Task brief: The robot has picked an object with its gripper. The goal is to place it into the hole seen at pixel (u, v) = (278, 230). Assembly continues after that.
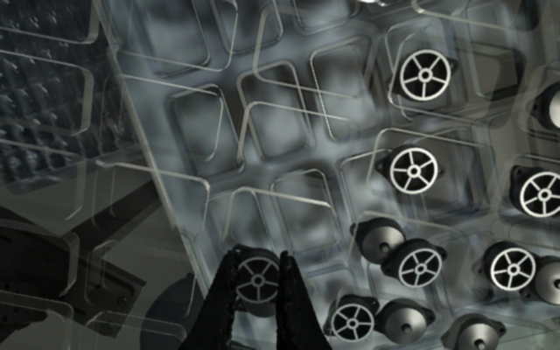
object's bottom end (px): (257, 272)
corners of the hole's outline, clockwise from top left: (230, 187), (340, 208), (325, 272), (218, 252)
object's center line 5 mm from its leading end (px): (257, 278)
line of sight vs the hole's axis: 20°
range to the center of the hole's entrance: 14.9 cm
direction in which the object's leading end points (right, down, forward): [-0.08, -0.18, 0.98]
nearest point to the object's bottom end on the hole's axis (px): (278, 239)
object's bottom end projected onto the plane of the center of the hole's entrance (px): (259, 262)
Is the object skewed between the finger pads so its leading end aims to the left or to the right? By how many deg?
left, 1°
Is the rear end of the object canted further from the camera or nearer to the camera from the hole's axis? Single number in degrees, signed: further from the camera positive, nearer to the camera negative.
-2
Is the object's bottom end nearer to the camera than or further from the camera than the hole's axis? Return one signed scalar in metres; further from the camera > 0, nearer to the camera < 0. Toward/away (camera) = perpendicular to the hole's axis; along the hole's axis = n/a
0.0139
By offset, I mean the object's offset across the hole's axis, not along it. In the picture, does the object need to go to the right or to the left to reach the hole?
It needs to go to the right.
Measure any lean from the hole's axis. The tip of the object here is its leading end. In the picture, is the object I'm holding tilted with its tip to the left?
Yes
